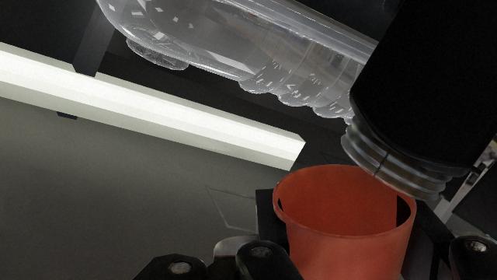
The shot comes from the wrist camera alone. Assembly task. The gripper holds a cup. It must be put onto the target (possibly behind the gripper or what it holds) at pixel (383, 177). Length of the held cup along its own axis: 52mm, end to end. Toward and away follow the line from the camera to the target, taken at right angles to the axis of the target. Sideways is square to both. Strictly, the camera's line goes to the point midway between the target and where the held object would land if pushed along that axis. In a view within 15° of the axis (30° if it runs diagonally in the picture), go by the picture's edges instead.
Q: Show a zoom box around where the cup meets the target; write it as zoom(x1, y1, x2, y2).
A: zoom(217, 0, 497, 280)
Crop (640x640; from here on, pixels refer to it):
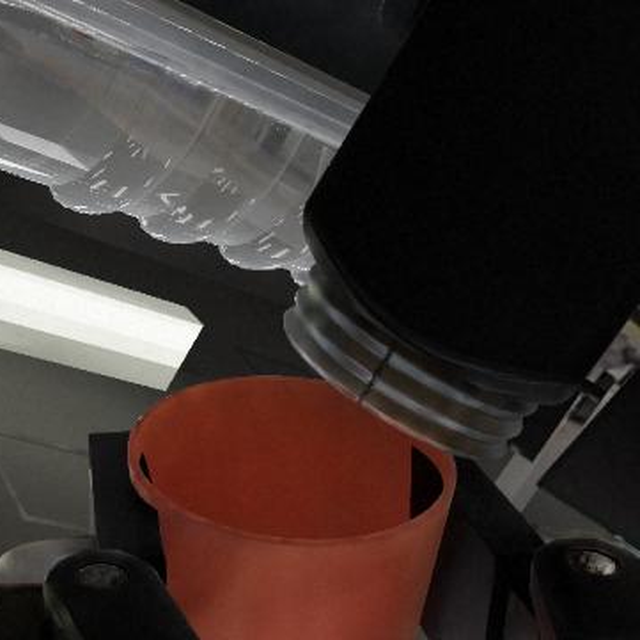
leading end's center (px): (289, 446)
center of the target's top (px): (381, 406)
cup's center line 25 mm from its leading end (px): (278, 609)
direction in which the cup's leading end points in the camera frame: [-0.02, -0.91, -0.40]
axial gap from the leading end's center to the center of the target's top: 9.9 mm
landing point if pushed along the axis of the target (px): (330, 380)
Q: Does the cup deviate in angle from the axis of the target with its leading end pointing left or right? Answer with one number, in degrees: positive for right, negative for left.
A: -24
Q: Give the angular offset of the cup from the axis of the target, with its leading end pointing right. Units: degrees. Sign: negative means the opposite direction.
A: -24
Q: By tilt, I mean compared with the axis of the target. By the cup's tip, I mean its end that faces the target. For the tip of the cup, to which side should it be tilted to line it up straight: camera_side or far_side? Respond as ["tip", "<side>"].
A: ["tip", "far_side"]
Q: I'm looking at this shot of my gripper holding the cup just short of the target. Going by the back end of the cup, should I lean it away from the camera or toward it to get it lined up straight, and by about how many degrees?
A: Toward the camera, 16°
